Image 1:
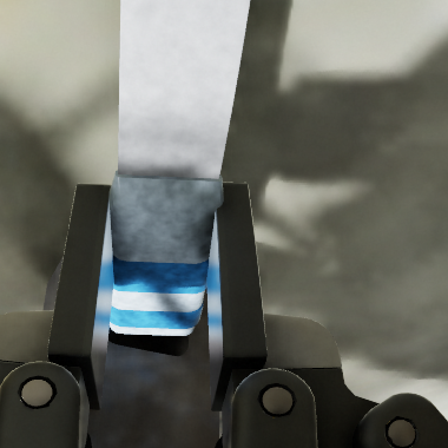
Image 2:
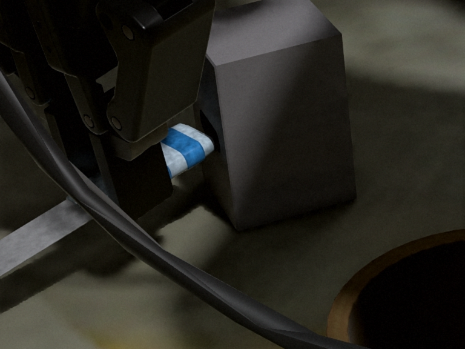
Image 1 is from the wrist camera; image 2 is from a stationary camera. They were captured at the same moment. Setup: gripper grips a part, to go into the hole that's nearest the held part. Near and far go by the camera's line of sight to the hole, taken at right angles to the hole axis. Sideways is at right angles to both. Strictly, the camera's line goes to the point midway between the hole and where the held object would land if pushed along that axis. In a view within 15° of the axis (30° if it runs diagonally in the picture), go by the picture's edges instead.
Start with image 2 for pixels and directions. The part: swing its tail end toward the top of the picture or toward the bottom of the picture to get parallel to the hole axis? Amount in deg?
up, 15.3°
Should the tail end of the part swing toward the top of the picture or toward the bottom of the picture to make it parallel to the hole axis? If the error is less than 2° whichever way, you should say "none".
up
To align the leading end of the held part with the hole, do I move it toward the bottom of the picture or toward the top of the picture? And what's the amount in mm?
up, 0.5 mm
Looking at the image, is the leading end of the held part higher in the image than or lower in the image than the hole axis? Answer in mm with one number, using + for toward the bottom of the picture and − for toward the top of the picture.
+0.5
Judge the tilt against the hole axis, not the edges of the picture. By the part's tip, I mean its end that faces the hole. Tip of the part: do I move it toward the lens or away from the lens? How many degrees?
Toward the lens, 14.6°
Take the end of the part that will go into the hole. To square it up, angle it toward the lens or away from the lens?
Toward the lens
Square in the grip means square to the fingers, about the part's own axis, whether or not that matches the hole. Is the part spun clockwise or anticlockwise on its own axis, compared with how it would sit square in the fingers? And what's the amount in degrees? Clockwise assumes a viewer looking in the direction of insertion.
anticlockwise, 1.0°
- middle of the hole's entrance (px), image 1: (147, 334)
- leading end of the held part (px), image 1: (151, 327)
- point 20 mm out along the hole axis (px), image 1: (181, 303)
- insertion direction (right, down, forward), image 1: [-0.35, 0.57, 0.75]
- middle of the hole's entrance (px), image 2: (209, 130)
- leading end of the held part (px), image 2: (200, 134)
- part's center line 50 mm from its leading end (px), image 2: (88, 203)
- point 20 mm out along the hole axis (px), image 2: (156, 144)
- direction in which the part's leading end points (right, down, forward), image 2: [0.76, -0.49, 0.43]
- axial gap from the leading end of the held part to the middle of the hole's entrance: 3.7 mm
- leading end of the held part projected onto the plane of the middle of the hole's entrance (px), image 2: (210, 132)
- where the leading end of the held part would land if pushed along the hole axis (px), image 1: (145, 332)
